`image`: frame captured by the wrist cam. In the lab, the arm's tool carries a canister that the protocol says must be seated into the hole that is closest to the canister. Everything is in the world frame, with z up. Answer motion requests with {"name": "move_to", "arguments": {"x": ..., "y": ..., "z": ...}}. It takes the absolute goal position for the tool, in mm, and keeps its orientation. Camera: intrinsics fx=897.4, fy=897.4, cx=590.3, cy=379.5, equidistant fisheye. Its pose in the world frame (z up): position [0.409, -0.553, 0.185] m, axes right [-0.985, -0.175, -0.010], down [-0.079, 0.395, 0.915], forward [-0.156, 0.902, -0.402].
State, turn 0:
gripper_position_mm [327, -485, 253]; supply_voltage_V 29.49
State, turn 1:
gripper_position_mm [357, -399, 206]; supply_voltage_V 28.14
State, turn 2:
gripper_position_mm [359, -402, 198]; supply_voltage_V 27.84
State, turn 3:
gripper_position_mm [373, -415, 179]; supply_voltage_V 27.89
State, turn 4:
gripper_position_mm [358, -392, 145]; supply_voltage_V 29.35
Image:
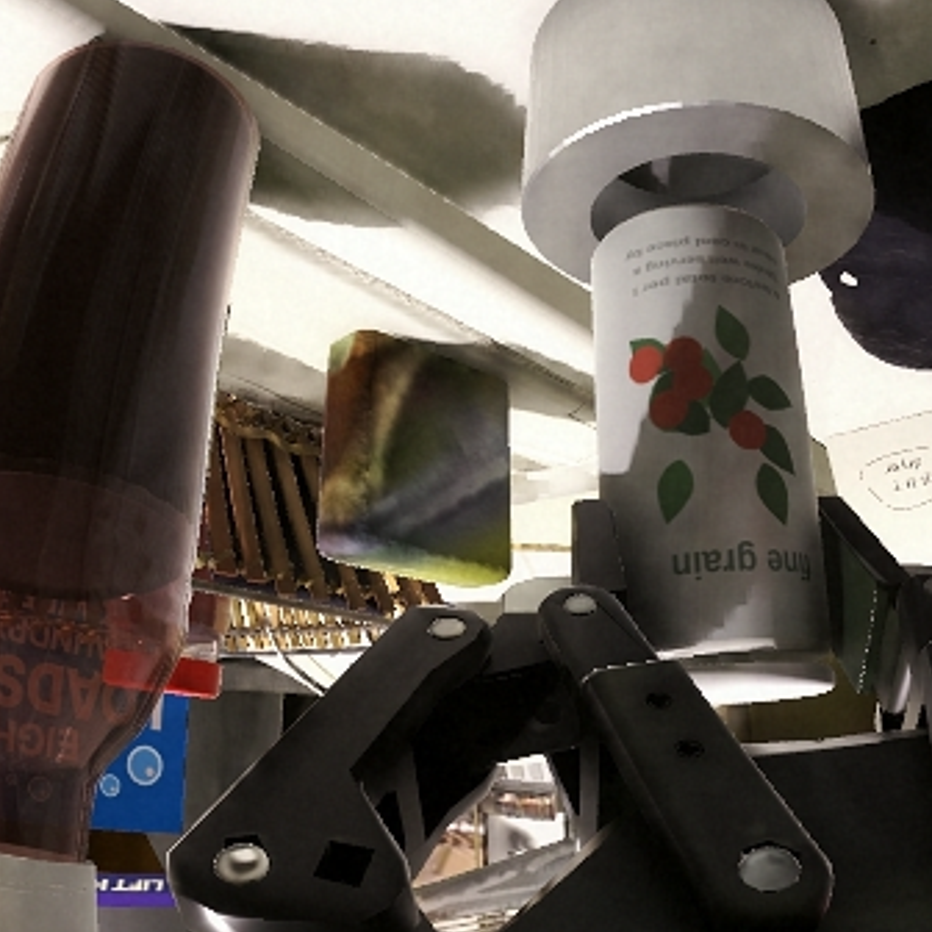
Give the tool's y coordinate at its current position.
-392
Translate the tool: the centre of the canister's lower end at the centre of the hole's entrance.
{"name": "move_to", "arguments": {"x": 358, "y": -401, "z": 142}}
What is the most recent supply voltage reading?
29.35 V
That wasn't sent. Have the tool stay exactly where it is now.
{"name": "move_to", "arguments": {"x": 358, "y": -392, "z": 145}}
